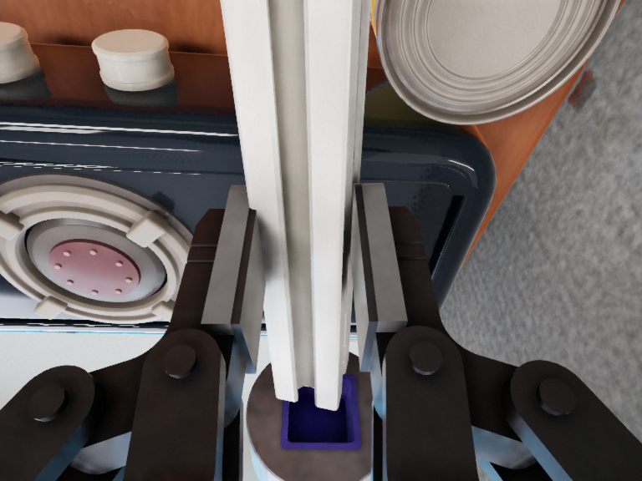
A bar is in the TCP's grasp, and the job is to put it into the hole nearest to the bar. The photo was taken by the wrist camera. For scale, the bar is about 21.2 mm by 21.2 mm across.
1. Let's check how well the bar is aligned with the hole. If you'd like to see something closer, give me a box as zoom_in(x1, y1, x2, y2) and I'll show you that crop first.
zoom_in(170, 191, 460, 481)
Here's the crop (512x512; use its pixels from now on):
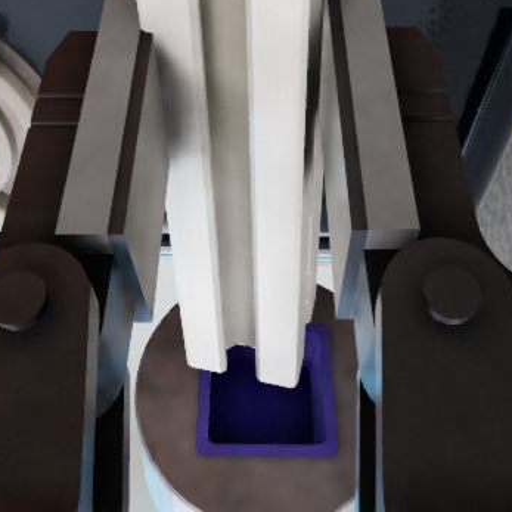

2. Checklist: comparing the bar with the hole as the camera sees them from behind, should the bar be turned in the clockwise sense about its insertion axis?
No

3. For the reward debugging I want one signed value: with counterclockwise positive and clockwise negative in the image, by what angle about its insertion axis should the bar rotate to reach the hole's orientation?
14°

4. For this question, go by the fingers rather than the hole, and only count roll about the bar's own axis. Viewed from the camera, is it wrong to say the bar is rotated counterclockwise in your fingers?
Yes

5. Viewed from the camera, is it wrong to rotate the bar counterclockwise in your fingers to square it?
No

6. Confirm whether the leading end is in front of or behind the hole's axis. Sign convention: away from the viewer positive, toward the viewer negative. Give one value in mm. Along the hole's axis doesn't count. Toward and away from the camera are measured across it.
6.5

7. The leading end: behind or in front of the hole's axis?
behind

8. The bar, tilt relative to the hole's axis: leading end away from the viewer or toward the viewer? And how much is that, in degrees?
5° toward

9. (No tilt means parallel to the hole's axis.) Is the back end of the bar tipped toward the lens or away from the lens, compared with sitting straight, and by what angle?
Away from the lens, 5°

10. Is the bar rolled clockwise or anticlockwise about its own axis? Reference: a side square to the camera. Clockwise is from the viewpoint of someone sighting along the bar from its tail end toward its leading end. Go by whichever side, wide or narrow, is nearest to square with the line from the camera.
clockwise

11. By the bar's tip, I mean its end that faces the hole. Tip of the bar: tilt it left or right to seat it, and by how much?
Left by 5°

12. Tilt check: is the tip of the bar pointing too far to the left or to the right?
right

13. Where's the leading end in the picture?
[253, 327]

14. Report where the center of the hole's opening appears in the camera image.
[266, 384]

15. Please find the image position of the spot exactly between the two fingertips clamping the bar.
[244, 71]

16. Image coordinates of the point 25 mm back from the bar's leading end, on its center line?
[251, 245]

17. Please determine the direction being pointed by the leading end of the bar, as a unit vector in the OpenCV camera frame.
[0.01, 0.77, 0.63]

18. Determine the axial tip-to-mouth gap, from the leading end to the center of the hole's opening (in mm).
10.2

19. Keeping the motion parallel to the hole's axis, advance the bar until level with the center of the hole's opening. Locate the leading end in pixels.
[251, 350]

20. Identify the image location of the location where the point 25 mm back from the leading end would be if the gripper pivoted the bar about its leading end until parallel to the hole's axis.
[261, 257]

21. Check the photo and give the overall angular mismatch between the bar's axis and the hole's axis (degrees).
7
